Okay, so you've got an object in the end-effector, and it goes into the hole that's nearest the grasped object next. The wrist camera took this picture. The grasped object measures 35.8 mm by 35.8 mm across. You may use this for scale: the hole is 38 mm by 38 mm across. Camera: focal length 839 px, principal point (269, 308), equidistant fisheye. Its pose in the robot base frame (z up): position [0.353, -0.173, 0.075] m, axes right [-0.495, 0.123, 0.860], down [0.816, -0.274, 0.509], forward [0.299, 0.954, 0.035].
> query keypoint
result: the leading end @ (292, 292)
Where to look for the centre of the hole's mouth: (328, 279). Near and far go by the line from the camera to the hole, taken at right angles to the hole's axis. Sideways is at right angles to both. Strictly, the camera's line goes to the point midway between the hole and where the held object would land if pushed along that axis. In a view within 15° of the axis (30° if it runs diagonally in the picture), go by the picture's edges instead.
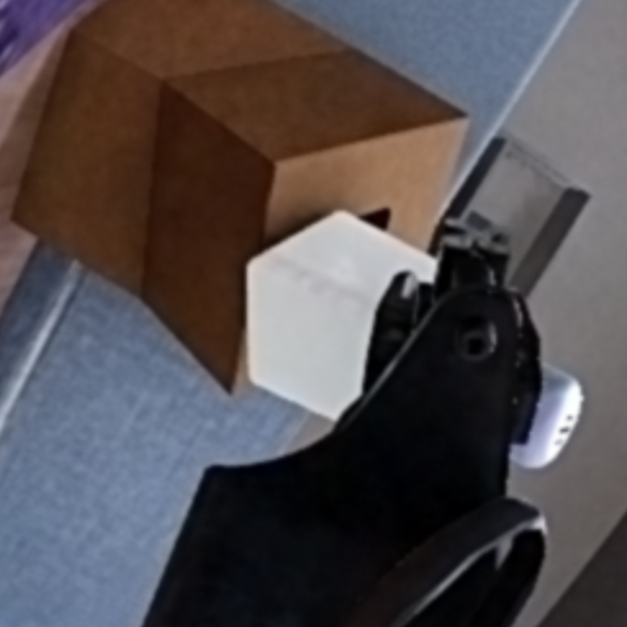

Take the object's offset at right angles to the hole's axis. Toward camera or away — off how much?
19 mm toward the camera.

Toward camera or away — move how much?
19 mm away from the camera.

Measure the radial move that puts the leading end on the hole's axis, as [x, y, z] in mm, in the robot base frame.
[-2.7, 16.5, 12.4]

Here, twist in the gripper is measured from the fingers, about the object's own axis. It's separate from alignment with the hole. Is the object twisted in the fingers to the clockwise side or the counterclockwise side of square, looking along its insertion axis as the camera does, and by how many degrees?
the counterclockwise side, 7 degrees

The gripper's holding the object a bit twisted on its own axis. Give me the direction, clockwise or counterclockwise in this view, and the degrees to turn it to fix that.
Clockwise, 7°

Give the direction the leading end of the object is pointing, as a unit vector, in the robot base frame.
[0.22, 0.55, -0.81]

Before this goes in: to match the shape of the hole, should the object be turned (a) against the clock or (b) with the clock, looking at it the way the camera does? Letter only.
b

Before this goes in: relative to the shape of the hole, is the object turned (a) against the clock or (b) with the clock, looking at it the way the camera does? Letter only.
a

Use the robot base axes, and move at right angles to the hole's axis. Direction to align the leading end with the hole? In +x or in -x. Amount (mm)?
-x, 3 mm

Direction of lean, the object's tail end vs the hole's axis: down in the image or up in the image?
up

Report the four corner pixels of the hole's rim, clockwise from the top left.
(286, 239), (393, 205), (362, 312), (262, 353)

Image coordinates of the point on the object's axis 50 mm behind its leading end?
(464, 378)

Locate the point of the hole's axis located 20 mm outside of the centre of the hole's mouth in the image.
(378, 322)

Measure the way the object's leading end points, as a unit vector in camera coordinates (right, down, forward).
[-0.74, -0.38, 0.56]

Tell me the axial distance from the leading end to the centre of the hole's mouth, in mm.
6 mm

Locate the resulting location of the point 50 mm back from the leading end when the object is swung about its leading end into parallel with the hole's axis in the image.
(435, 421)

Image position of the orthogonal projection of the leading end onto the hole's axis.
(343, 292)

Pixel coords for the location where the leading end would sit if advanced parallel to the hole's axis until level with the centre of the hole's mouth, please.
(276, 279)
